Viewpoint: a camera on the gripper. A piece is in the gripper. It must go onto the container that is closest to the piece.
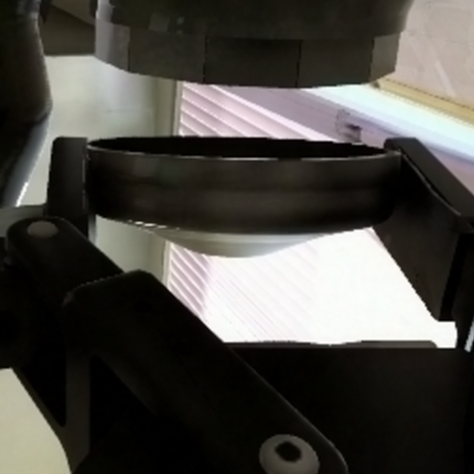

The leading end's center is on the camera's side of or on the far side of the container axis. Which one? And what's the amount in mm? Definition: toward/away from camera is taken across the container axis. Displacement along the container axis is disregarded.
Hard to tell from this view: somewhere between 7 mm to the camera's side and 3 mm to the far side. I'd look again from closer, or from another side.

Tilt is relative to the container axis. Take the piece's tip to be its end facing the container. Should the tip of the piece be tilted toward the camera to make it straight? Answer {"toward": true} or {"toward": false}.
{"toward": true}

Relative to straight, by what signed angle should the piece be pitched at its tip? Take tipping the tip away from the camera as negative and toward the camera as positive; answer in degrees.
+12°
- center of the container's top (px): [240, 60]
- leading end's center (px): [234, 145]
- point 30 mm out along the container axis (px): [227, 194]
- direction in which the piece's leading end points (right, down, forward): [0.02, -0.99, -0.12]
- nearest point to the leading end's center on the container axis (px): [232, 142]
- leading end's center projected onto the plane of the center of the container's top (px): [241, 62]
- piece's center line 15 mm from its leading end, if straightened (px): [228, 210]
